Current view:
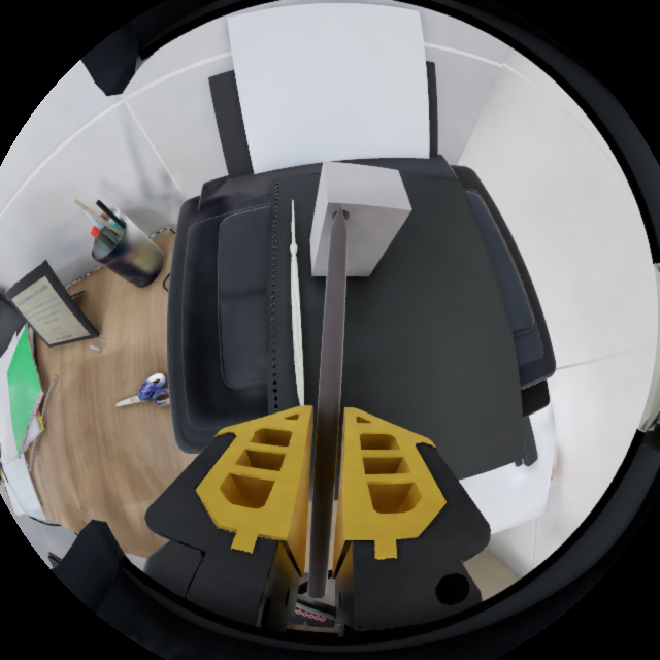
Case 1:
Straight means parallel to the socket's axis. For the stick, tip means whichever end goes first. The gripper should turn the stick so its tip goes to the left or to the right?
So the tip goes to the left.
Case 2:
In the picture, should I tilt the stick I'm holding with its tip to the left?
Yes
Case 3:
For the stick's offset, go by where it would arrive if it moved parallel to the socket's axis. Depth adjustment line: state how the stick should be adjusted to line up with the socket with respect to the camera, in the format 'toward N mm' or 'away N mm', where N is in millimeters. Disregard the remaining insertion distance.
away 9 mm
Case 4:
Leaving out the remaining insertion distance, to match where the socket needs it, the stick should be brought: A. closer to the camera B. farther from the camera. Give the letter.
B
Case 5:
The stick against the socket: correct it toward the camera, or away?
away
